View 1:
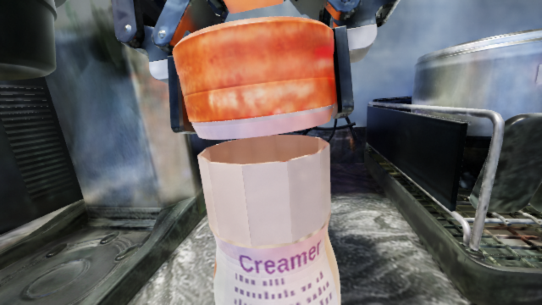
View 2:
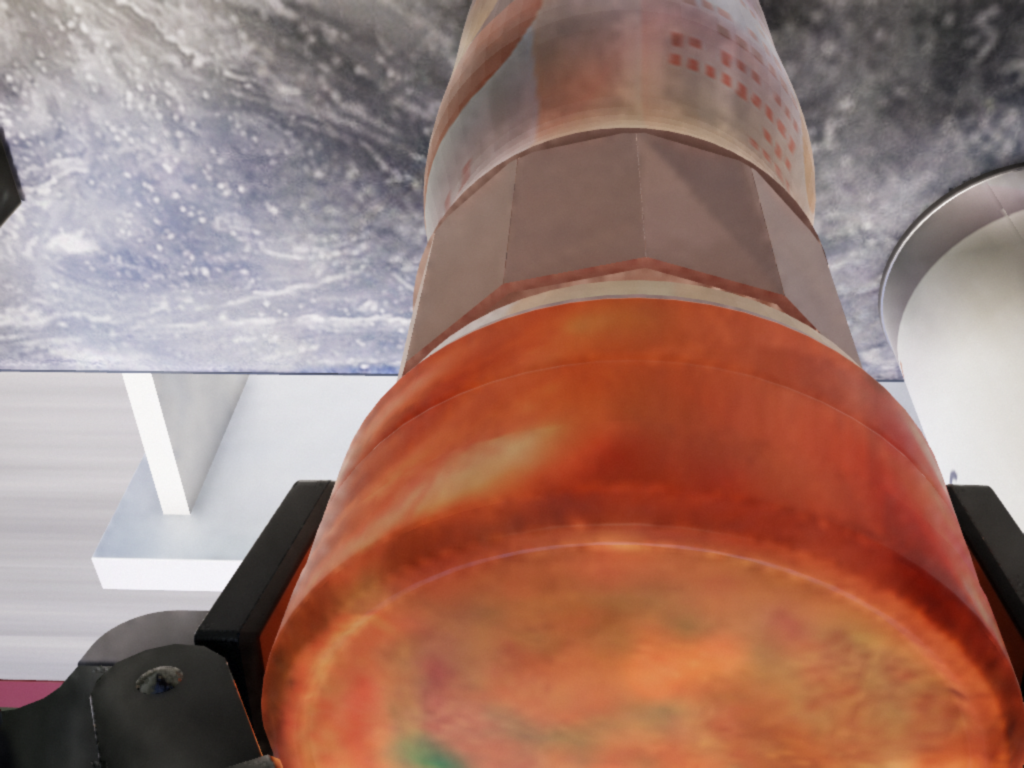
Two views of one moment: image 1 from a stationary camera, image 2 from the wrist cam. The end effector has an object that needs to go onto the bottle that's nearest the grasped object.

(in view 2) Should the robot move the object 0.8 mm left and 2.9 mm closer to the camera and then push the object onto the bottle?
No. That move goes the wrong way. Tilt the object's rear end 2° right, pivoting on its leading end. Shift the object 0.8 mm left and 2.9 mm farther from the camera. Then slide it straight on.
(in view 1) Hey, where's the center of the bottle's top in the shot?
[263, 146]
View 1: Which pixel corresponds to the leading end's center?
[264, 125]
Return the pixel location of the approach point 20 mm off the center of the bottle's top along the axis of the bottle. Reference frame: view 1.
[260, 106]
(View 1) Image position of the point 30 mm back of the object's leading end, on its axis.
[256, 63]
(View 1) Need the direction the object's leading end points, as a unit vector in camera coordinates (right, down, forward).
[0.12, 0.96, 0.24]
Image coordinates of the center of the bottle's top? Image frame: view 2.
[625, 473]
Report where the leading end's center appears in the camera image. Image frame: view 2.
[633, 509]
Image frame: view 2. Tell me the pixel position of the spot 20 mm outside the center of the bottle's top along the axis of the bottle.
[629, 586]
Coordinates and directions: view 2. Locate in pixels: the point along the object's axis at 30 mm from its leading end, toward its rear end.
[631, 713]
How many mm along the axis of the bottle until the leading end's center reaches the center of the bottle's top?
10.0 mm
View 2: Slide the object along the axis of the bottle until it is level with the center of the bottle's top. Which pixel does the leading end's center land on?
[631, 456]
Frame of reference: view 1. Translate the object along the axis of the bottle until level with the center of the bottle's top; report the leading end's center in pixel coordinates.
[266, 144]
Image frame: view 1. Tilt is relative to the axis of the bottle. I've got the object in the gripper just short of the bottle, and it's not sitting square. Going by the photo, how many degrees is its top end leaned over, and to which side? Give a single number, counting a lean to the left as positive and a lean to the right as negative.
2°
